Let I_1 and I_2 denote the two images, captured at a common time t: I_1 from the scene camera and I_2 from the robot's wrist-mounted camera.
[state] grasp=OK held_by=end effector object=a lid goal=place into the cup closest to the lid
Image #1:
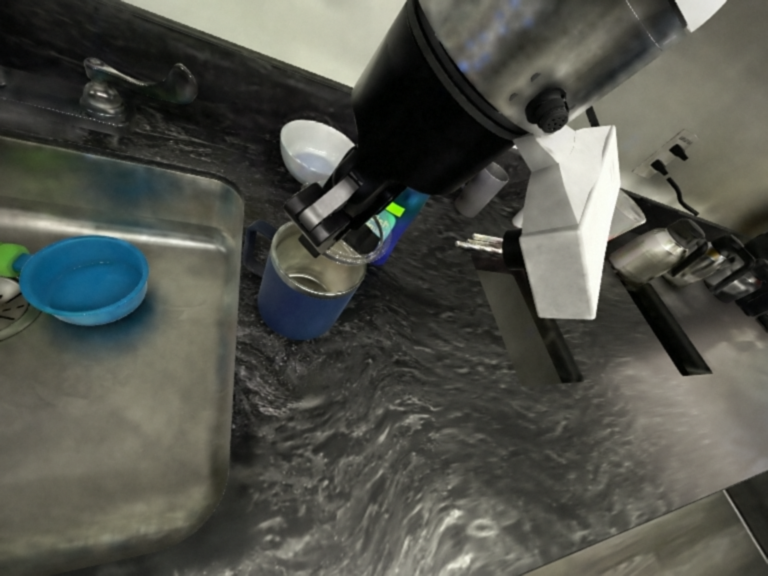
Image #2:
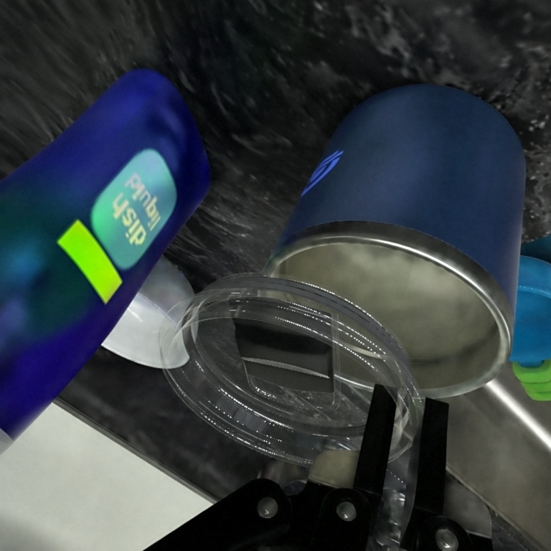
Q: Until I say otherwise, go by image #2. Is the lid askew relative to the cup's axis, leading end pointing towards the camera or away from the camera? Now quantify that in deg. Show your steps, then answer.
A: If it were straight, the lid would be seen about 61° from end-on
It's seen about 56° from end-on
Its tail end leans 61 - 56 = 5° towards the camera, so its leading end points away from the camera
Final answer: 5° away

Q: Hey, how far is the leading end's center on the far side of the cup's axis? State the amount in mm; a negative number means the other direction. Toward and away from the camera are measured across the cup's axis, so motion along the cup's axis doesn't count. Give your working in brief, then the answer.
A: Image #2: leading end at [295, 356], cup at [372, 330]
Image #1: leading end at [341, 229], cup at [322, 253]
Let g be the gap along the axis, d the offset away from image #2's camera, and s the offset to the right in image #2
s ≈ -22.5 mm
In image #2 it looks 16.6 mm out along the axis: 0.82 g + 0.57 d + 0.04 s = 16.6
In image #1 it looks 7.0 mm across the axis (right is positive): -0.86 d - 0.51 s = 7.0
Solving: g = 17.7 mm, d = 5.2 mm
Final answer: 5.2
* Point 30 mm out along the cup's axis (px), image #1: [331, 232]
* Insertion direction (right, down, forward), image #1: [-0.41, 0.53, 0.74]
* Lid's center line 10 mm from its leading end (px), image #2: [286, 380]
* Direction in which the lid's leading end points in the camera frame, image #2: [0.33, -0.67, 0.67]
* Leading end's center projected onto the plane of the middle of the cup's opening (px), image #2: [311, 317]
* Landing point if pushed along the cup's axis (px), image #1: [335, 241]

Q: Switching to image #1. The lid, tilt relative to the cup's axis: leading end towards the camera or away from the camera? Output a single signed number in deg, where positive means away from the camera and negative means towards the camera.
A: 4
